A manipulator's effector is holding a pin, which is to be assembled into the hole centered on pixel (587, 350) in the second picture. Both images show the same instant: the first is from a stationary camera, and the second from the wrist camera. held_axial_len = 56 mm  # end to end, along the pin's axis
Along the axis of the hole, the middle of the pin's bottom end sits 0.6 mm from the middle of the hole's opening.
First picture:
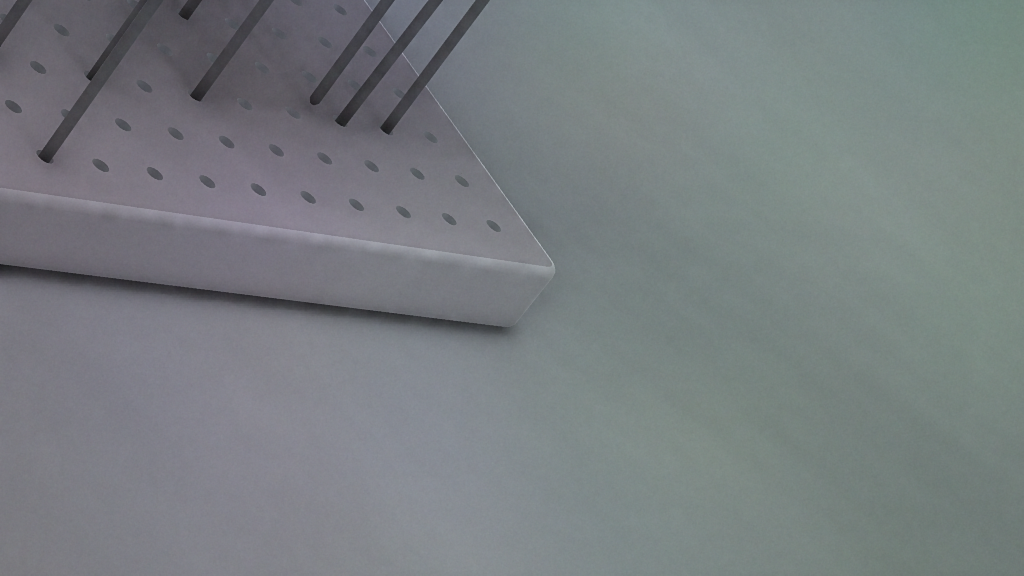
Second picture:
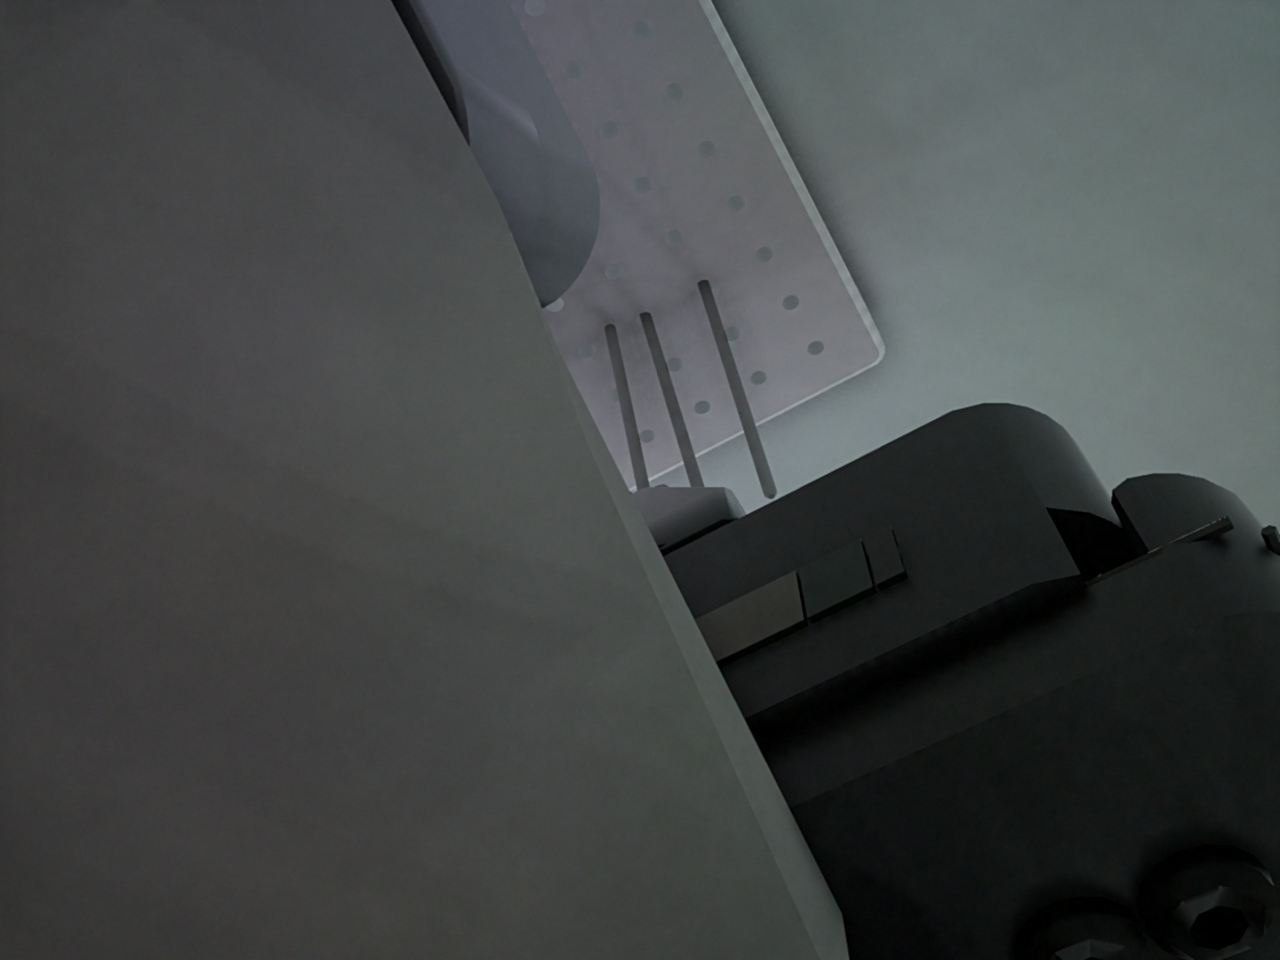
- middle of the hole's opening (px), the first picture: [293, 112]
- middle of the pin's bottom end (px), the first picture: [312, 103]
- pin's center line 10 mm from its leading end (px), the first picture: [349, 52]
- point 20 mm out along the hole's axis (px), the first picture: [369, 9]
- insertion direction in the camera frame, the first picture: [-0.57, 0.71, 0.41]
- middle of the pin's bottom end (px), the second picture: [609, 326]
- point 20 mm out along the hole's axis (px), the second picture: [603, 433]
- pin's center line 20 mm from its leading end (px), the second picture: [626, 408]
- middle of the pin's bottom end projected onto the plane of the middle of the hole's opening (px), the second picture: [609, 323]
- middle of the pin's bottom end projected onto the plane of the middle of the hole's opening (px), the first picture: [309, 106]

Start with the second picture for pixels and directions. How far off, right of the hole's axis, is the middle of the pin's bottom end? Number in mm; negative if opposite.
+4.0

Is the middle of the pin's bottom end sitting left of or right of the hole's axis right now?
right

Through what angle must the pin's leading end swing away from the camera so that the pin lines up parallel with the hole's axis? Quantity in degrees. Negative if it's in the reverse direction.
0

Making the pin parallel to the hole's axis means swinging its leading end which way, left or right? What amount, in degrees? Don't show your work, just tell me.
1° left

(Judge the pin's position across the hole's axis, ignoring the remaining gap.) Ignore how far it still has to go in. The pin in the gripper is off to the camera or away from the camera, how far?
To the camera, 3.9 mm.

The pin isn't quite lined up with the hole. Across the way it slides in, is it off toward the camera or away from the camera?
toward

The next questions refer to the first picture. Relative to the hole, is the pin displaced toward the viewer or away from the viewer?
Away from the viewer

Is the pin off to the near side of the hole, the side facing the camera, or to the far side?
far
